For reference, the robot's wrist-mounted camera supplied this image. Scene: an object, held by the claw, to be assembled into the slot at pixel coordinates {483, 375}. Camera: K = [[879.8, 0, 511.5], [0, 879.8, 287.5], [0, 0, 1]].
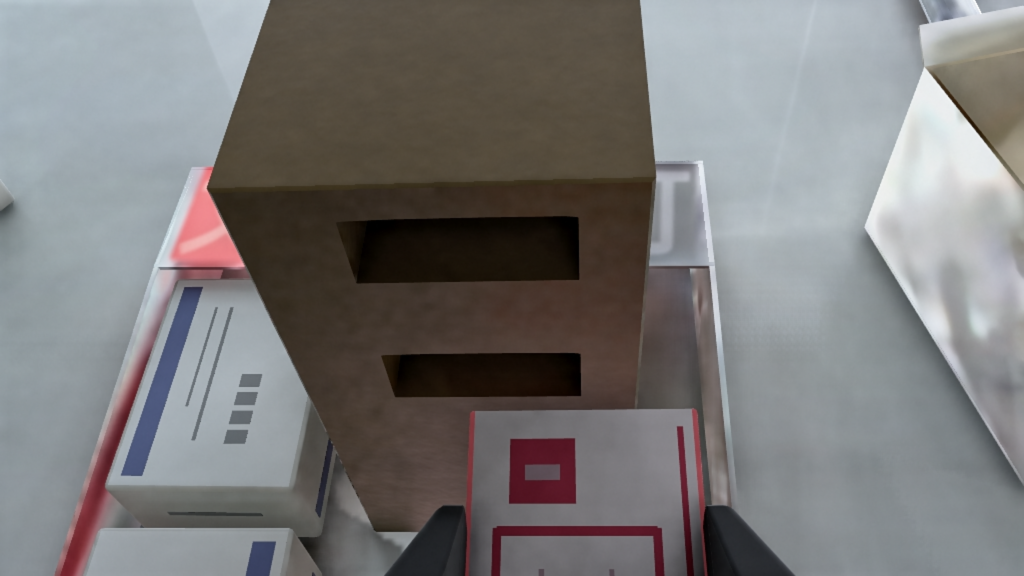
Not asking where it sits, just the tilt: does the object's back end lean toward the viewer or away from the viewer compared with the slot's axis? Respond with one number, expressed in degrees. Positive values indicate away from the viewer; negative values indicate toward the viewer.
10.4
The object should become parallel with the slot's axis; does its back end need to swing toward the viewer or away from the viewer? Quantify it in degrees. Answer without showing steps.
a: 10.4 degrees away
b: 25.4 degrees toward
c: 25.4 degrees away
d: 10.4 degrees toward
d
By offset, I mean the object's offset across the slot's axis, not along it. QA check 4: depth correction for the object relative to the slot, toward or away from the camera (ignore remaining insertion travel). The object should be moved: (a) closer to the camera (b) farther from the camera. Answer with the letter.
b
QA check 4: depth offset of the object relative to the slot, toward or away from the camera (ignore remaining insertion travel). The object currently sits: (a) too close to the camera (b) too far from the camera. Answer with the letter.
a
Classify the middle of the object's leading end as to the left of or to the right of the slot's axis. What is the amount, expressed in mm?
15 mm right
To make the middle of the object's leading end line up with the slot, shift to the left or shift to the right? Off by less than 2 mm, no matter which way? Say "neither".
Left
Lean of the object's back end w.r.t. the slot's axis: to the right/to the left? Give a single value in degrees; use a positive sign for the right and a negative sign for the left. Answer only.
0.8
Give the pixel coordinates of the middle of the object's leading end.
[582, 423]
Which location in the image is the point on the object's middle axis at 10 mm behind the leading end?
[584, 495]
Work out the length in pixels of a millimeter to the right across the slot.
6.3
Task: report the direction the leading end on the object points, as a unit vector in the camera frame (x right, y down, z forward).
[0.02, -0.89, 0.46]
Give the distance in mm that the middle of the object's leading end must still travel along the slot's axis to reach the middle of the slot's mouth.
14 mm
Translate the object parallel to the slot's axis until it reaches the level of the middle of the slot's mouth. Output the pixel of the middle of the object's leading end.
[581, 338]
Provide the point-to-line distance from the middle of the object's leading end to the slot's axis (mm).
19
